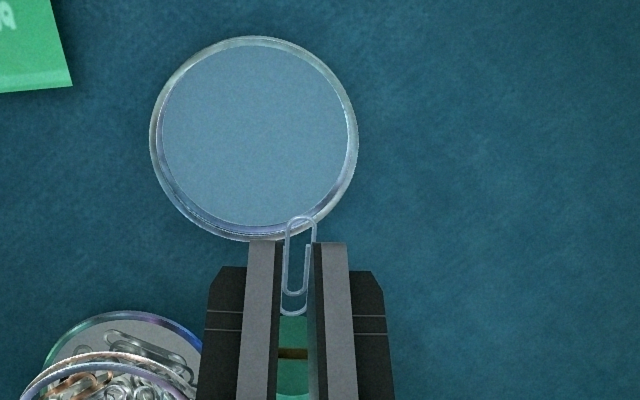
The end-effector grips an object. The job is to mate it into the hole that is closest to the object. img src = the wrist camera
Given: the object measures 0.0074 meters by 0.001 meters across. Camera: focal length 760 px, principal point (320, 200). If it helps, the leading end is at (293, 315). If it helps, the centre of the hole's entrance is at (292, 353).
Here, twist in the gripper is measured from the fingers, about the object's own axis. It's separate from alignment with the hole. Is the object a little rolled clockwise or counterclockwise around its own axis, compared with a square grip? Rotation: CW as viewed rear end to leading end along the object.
Counterclockwise
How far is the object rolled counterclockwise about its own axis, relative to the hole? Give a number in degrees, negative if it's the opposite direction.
10.0
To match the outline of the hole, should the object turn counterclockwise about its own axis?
No
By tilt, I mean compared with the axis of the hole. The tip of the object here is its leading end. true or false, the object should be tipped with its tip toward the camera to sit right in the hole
false
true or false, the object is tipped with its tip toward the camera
true
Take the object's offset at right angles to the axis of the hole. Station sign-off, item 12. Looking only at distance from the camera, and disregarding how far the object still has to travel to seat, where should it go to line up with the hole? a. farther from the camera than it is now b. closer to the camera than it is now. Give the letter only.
a
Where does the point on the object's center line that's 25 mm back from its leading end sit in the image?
(299, 226)
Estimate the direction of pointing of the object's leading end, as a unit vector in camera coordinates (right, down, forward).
[-0.07, 0.80, 0.60]
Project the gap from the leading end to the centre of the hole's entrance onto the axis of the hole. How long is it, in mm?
27.6 mm
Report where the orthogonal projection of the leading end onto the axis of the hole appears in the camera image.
(297, 295)
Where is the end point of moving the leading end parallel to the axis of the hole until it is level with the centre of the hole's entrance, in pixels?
(288, 372)
